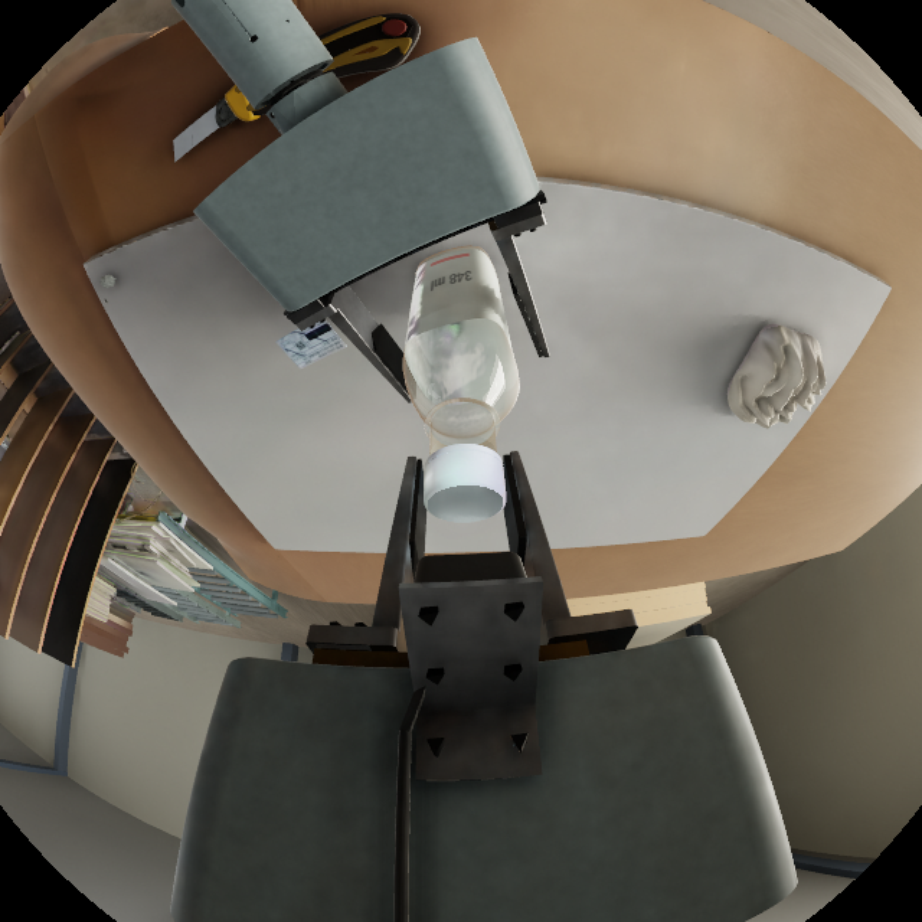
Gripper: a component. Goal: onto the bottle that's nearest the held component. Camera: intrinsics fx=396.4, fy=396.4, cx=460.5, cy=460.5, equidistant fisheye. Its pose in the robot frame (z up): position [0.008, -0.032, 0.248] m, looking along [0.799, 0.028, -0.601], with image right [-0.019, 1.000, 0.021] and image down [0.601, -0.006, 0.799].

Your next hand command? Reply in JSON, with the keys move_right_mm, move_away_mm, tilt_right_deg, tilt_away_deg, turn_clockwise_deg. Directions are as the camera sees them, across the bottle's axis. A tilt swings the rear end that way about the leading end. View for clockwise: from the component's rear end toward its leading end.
{"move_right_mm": 0.0, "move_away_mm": 0.1, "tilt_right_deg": -1, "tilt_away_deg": -1, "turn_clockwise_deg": 0}
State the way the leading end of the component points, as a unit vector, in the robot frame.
[-0.02, -0.01, -1.00]
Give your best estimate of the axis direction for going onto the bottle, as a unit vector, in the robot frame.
[0.00, 0.00, -1.00]
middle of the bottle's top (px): (463, 456)
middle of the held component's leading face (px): (463, 467)
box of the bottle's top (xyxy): [430, 434, 497, 475]
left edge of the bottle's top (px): (429, 457)
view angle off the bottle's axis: 52°
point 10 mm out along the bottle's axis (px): (464, 473)
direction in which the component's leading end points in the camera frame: [-0.03, -0.81, 0.58]
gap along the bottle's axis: 6.7 mm
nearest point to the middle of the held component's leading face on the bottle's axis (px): (463, 468)
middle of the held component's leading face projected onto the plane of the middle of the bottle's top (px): (463, 456)
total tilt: 1°
